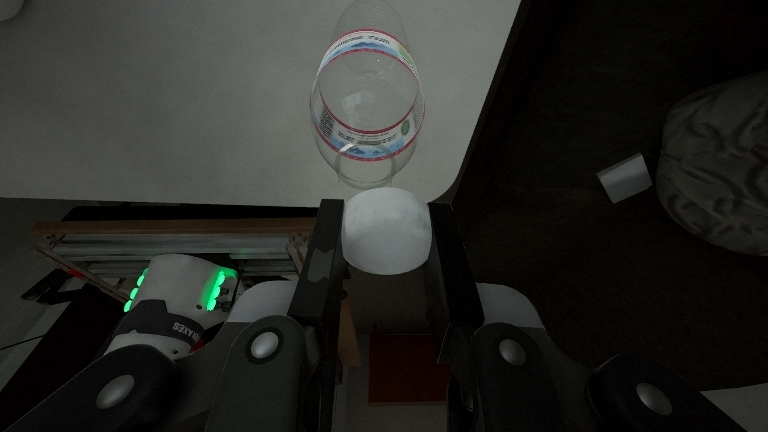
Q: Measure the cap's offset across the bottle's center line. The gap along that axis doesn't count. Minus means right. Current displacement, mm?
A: -8 mm

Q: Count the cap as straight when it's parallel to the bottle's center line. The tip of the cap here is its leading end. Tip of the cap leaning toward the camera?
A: No

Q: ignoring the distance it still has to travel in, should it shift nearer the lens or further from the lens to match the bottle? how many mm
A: further from the lens, 11 mm

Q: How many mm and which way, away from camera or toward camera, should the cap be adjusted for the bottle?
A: 11 mm away from the camera.

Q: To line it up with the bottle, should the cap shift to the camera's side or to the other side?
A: the other side
